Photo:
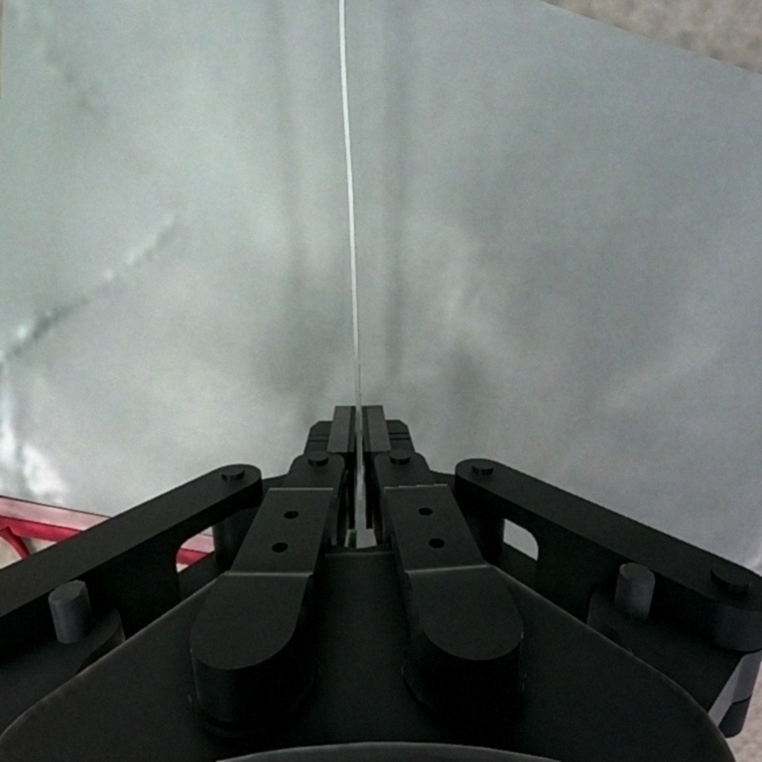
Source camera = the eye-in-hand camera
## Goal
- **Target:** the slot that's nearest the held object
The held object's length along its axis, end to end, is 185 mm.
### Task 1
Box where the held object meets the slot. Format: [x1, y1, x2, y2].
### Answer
[240, 320, 480, 560]
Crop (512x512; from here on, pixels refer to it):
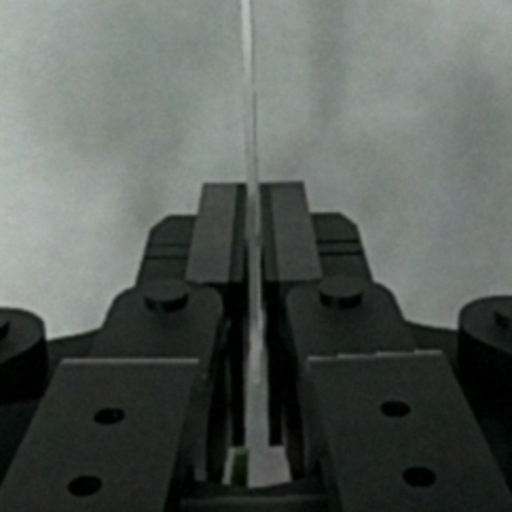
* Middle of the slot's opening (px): (238, 480)
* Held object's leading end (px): (256, 378)
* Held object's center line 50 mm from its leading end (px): (247, 74)
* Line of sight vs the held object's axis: 57°
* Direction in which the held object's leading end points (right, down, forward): [0.01, 0.94, 0.33]
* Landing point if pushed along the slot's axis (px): (256, 479)

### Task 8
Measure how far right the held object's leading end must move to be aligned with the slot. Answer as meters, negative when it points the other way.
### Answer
-0.0029

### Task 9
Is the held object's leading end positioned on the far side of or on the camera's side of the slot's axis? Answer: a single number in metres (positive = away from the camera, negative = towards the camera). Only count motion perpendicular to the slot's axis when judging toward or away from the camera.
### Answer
0.0003
